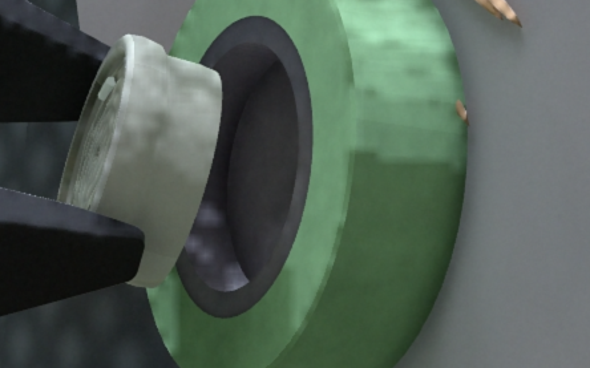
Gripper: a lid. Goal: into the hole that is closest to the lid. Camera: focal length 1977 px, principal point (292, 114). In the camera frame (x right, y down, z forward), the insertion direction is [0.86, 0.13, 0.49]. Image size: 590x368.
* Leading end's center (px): (181, 178)
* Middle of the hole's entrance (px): (235, 165)
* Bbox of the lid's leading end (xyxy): [143, 70, 222, 289]
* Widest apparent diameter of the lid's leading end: 228 px
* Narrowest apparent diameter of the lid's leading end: 48 px
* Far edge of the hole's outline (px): (180, 159)
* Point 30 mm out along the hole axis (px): (102, 148)
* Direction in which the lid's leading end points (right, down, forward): [0.92, 0.28, 0.25]
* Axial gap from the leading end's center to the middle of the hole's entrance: 10.2 mm
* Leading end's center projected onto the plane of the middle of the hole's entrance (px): (225, 184)

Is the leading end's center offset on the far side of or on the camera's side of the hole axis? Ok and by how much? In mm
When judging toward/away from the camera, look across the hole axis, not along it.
Far side, 3.4 mm

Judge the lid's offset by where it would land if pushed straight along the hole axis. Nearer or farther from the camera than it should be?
farther

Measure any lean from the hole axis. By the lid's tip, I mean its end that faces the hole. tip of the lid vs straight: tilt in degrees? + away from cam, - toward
-14°

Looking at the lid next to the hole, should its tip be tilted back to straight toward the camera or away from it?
Its tip should be tilted back away from the camera.

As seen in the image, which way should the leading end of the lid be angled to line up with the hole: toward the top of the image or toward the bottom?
top

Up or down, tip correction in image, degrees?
Up 9°
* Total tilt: 16 degrees
